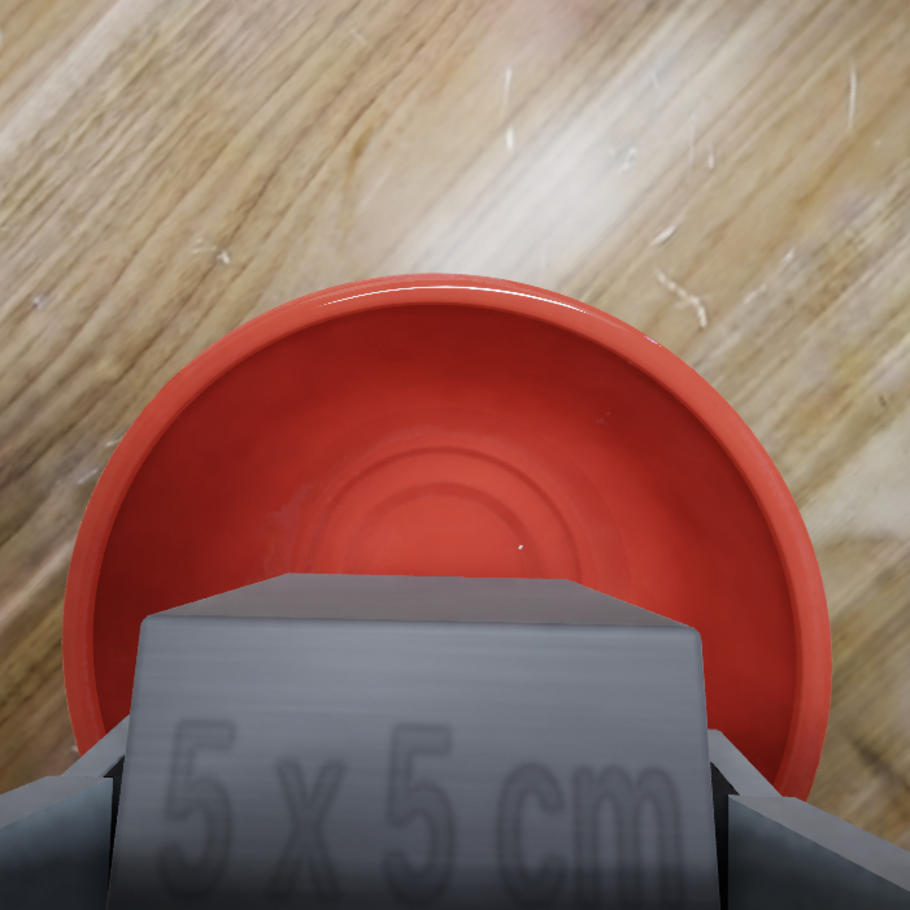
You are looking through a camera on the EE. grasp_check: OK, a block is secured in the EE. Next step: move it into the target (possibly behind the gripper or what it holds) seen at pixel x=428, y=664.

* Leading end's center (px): (424, 731)
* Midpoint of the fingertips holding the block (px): (422, 766)
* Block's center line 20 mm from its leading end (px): (421, 781)
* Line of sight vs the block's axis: 18°
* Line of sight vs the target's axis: 27°
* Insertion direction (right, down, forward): [0.07, -0.04, 1.00]
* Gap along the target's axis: 18.4 mm
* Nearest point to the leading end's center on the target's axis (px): (419, 715)
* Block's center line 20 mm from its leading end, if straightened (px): (411, 816)
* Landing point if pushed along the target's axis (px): (432, 678)

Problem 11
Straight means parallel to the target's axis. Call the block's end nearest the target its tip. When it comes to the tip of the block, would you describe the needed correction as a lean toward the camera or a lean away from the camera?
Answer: Toward

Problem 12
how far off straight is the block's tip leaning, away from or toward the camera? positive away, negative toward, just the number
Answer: +14°

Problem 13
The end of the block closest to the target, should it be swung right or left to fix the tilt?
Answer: It should be swung right.

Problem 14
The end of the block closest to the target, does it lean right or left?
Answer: It leans left.

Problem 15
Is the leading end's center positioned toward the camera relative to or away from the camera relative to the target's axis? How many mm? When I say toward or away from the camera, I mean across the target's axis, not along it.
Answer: Away, 2.8 mm

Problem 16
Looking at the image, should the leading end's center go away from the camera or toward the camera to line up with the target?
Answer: Toward
